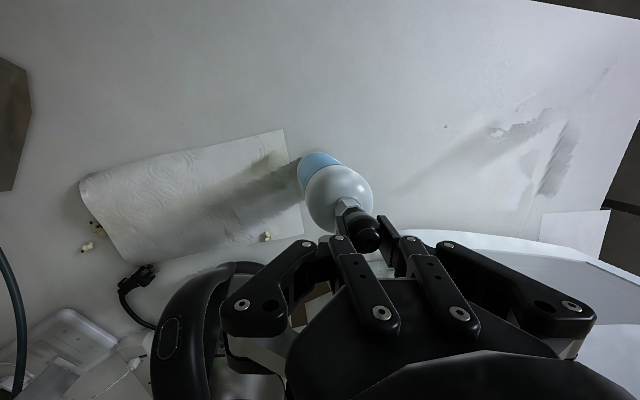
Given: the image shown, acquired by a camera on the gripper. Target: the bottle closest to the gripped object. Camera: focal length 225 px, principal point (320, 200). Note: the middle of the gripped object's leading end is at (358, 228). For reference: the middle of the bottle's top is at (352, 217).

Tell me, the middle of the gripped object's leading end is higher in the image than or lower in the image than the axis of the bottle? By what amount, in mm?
lower, 6.3 mm
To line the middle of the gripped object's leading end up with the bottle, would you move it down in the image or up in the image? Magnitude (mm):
up, 6.3 mm
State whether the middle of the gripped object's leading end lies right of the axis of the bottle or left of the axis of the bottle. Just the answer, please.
right
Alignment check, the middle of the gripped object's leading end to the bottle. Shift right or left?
left
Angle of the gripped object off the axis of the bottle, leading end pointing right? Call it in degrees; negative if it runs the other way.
8.2
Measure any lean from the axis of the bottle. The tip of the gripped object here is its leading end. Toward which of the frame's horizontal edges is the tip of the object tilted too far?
Toward the bottom edge
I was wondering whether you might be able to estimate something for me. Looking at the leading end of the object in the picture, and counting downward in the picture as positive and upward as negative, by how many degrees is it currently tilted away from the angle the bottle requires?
+12.8°
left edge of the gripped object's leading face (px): (340, 229)
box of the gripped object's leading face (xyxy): [340, 211, 375, 245]
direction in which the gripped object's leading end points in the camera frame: [-0.02, -0.10, 1.00]
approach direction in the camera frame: [-0.17, -0.31, 0.94]
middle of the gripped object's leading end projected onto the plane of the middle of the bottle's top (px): (355, 224)
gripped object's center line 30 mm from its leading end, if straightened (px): (373, 248)
